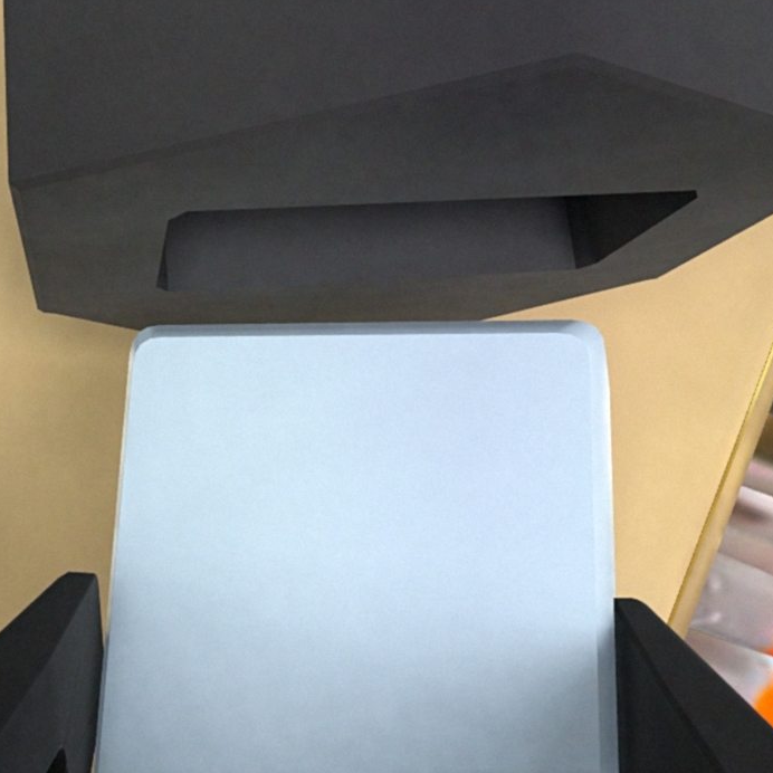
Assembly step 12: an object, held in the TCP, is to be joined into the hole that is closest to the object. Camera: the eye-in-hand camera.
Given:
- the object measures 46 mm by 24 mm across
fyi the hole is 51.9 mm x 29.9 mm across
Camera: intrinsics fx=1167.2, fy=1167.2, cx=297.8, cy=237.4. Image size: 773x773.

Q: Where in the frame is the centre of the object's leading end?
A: [376, 339]
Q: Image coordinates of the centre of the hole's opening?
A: [411, 244]
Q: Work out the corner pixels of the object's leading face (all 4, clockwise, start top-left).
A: [132, 318], [597, 311], [603, 358], [208, 360]
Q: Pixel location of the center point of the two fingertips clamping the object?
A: [347, 636]
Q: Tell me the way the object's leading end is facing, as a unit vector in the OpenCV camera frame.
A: [0.04, -0.96, 0.28]
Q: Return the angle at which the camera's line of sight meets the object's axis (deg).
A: 79 degrees
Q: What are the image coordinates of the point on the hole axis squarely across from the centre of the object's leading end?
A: [421, 332]
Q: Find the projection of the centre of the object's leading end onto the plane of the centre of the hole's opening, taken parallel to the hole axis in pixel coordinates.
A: [366, 252]
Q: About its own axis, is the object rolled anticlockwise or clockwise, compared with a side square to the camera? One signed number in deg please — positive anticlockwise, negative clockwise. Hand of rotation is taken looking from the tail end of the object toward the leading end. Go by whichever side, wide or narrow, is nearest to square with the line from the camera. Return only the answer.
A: 12
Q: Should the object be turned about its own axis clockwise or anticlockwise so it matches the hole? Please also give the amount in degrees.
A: Clockwise, 25 degrees
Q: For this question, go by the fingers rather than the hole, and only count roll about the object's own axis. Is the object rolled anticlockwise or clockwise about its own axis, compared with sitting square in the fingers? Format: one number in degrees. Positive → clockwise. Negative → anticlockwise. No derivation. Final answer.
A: -14
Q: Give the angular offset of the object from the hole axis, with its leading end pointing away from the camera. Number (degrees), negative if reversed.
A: 1
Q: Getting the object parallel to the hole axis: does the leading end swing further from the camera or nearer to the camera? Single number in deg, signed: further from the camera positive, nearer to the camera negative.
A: -1
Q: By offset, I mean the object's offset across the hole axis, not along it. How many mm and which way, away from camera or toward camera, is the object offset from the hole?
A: 1 mm away from the camera.
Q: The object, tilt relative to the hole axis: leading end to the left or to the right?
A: Right
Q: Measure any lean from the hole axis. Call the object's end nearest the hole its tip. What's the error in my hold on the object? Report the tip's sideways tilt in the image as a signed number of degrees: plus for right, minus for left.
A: 8°
